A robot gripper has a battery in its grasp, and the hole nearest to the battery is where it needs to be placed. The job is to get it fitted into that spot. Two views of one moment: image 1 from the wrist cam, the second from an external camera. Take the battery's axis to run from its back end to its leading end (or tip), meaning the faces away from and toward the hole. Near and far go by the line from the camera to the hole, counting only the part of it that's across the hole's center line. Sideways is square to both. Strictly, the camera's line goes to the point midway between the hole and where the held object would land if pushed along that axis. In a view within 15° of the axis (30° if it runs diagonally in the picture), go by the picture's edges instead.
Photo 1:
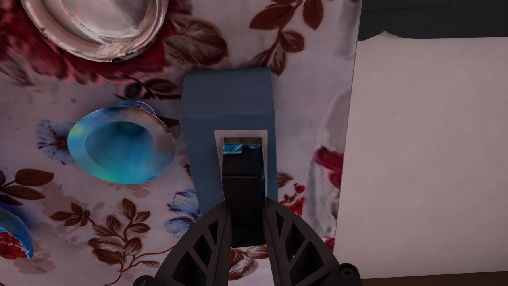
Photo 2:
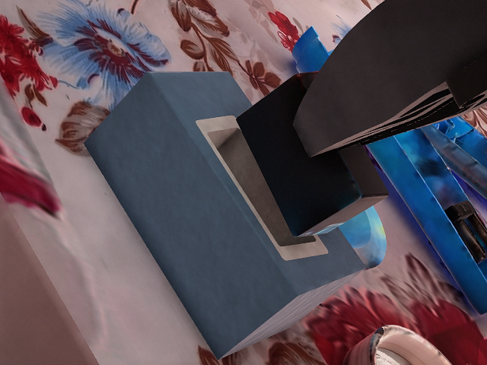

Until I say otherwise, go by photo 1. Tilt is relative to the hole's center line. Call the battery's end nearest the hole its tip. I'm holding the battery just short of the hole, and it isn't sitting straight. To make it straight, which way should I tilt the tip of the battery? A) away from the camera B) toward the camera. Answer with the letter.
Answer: B
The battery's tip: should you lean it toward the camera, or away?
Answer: toward
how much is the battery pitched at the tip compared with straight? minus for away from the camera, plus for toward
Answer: -8°
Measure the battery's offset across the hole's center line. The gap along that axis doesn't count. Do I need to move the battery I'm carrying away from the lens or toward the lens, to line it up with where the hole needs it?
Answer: I need to move it away from the lens.
